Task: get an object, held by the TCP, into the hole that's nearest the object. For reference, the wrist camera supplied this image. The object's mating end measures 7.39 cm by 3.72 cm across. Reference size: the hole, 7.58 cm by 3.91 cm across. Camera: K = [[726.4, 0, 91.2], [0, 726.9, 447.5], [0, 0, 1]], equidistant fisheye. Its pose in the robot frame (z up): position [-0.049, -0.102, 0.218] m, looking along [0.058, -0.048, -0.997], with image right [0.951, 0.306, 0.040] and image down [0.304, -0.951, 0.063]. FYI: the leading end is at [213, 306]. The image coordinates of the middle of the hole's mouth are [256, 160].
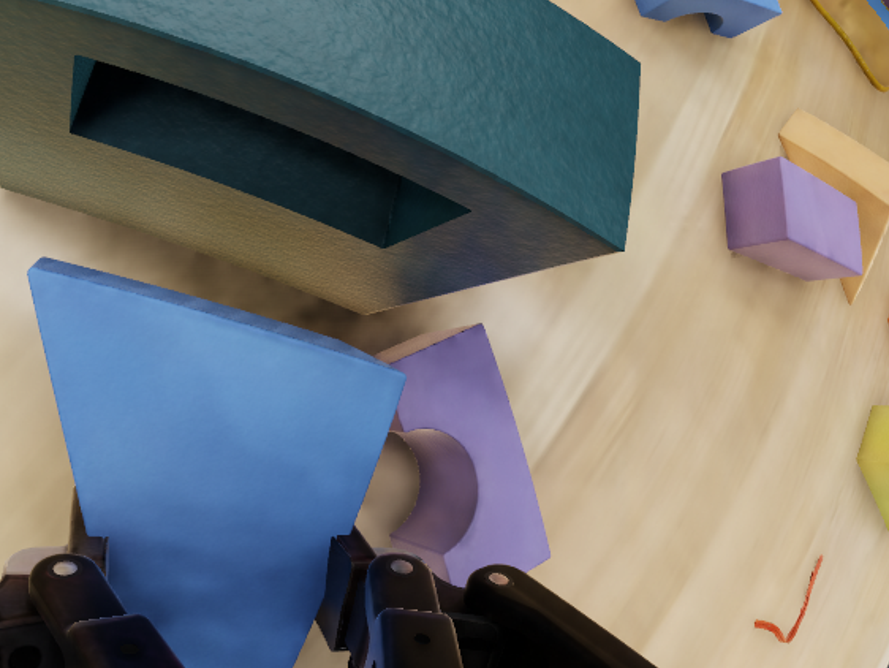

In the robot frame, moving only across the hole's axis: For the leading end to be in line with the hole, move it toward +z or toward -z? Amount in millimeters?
10 mm +z
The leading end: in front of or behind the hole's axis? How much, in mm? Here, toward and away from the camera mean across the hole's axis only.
10 mm behind
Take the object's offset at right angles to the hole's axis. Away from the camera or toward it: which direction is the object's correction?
Toward the camera.
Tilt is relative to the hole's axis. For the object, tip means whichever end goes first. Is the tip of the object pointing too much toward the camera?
Yes
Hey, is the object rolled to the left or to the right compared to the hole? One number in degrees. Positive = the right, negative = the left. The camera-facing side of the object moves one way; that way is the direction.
2
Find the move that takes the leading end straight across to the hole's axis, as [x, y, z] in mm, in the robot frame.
[-1.8, 0.0, 10.2]
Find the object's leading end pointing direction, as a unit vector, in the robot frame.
[-0.06, 0.97, 0.24]
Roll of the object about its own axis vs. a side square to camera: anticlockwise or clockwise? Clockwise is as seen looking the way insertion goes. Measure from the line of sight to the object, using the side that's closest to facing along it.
clockwise
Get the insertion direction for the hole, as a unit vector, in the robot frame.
[0.00, 1.00, 0.00]
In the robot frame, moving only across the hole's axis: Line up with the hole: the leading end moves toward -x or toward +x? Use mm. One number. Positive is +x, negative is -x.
-2
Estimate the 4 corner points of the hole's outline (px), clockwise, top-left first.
[74, 52], [473, 210], [383, 249], [68, 132]
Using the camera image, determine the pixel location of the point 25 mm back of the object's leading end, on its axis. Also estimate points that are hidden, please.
[179, 422]
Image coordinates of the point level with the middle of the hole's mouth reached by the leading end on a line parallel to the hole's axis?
[252, 179]
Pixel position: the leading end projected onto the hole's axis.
[215, 296]
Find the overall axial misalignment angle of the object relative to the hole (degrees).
14
